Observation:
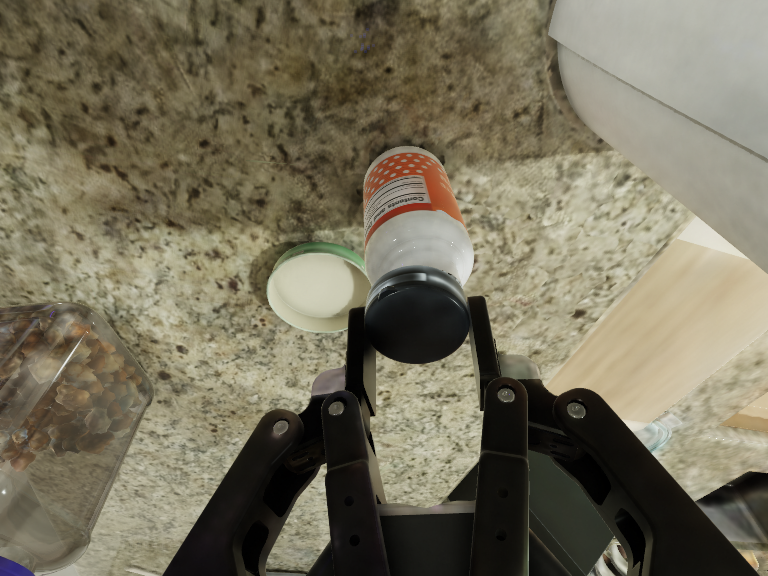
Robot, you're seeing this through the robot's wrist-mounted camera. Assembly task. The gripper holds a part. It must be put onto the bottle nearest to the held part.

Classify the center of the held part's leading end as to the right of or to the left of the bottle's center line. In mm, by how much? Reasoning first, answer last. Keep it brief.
Leading end at (415, 306), bottle at (425, 298)
Gap along the axis ≈ 5.8 mm
Pushed straight on, it lands at (414, 296)
Its miss has a component of 10.9 px left
Scale that way ≈ 2.41 px/mm
Offset = 10.9 / 2.41 = 4.5 mm
So: Left, 4.5 mm
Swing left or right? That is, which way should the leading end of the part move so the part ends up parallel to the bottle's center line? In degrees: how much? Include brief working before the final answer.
Leading end at (415, 306)
10 mm back along its center line: (416, 322)
If it were straight, that would be at (418, 323)
The difference has a component of 1.9 px left
At about 2.6 px/mm, that's 1.9 / 2.6 = 0.7 mm
Its tail end leans asin(0.7 / 10) = 4° that way, so its leading end points right
So: Left, 4°
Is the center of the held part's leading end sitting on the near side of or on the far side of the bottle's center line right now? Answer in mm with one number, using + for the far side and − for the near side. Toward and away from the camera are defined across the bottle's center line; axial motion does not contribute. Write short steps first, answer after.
Leading end at (415, 306), bottle at (425, 298)
Gap along the axis ≈ 5.8 mm
Pushed straight on, it lands at (414, 296)
Its miss has a component of 4.0 px to the near side
Scale that way ≈ 1.77 px/mm
Offset = 4.0 / 1.77 = 2.3 mm
So: -2.3
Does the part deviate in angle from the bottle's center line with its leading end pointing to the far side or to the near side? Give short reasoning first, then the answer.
Leading end at (415, 306)
10 mm back along its center line: (416, 322)
If it were straight, that would be at (418, 323)
The difference has a component of 1.5 px to the near side
At about 1.81 px/mm, that's 1.5 / 1.81 = 0.8 mm
Its tail end leans asin(0.8 / 10) = 5° that way, so its leading end points to the far side
So: Far side
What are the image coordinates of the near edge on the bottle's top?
(421, 269)
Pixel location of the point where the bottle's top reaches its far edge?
(429, 324)
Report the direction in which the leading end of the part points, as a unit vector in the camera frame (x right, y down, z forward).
[0.04, -0.60, 0.80]
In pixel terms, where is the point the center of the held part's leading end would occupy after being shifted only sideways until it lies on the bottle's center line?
(427, 308)
